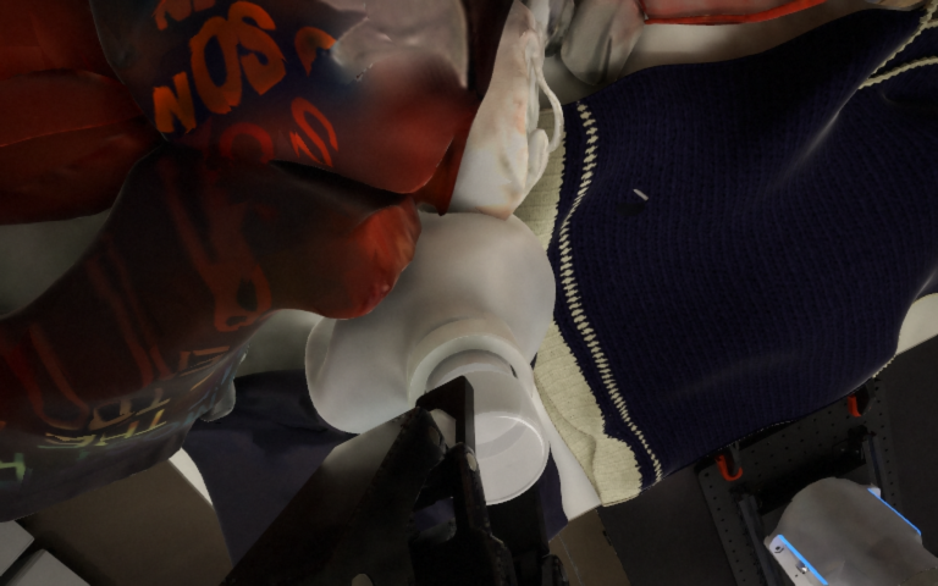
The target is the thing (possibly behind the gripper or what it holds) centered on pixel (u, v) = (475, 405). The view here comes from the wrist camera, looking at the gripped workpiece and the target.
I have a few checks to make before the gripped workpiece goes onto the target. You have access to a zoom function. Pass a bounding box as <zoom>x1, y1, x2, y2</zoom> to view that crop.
<zoom>380, 330, 550, 500</zoom>
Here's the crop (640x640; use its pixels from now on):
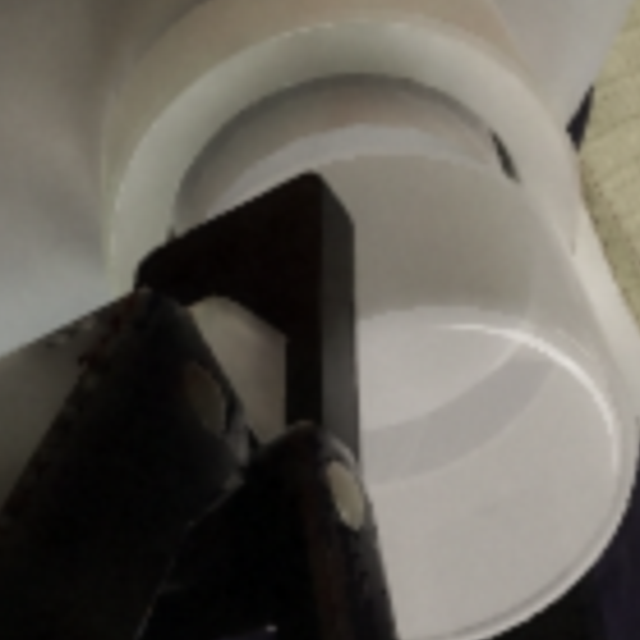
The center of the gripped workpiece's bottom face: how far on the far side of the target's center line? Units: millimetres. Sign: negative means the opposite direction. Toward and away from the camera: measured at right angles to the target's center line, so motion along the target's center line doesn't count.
+0.3
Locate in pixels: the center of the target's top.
[361, 283]
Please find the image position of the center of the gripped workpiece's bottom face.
[373, 326]
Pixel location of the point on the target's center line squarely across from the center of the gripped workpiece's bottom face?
[373, 323]
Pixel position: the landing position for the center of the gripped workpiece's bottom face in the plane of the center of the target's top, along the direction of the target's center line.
[361, 285]
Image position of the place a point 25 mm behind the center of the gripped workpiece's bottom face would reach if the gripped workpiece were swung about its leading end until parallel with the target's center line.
[413, 473]
